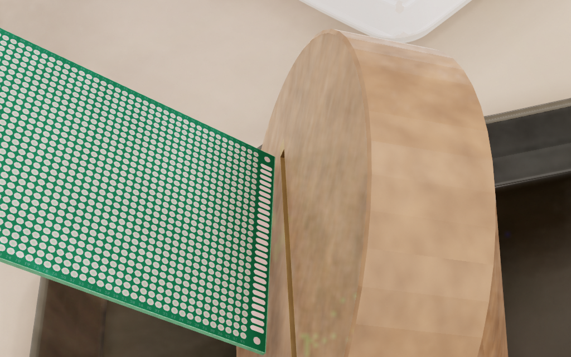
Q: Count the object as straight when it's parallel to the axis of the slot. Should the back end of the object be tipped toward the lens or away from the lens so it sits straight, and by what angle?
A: Away from the lens, 11.0°
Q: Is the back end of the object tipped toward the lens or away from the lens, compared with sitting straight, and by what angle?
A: Toward the lens, 11.0°
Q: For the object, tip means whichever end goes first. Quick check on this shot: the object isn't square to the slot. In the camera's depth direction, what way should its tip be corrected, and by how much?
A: Toward the camera, 11.0°
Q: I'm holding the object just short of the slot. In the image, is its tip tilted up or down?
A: Down
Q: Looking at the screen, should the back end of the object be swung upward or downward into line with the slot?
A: downward
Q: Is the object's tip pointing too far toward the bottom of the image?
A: Yes
